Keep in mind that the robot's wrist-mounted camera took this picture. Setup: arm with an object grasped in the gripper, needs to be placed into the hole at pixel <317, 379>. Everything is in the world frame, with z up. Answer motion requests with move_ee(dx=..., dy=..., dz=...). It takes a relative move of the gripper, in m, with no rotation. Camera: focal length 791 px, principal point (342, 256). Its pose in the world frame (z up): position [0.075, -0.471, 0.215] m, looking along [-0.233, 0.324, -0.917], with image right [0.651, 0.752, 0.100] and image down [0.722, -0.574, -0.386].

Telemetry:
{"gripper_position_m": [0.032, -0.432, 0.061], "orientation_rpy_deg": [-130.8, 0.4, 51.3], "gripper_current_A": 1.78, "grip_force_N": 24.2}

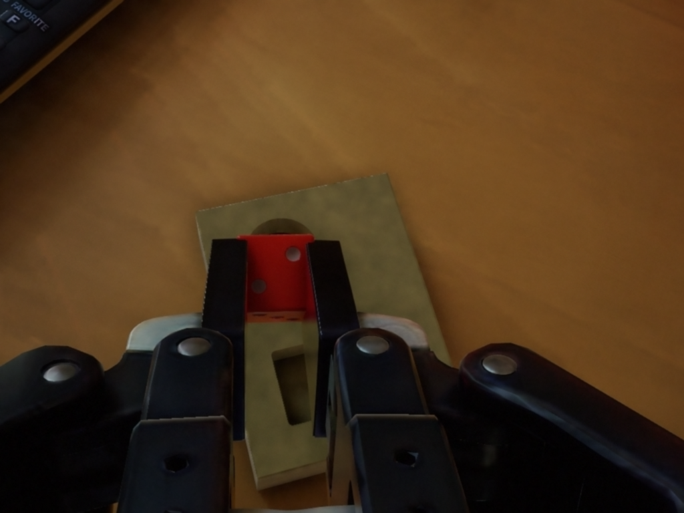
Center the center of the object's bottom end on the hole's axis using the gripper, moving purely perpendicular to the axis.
move_ee(dx=0.016, dy=0.001, dz=0.000)
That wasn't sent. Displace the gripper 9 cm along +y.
move_ee(dx=0.000, dy=0.090, dz=0.000)
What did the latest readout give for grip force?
24.2 N
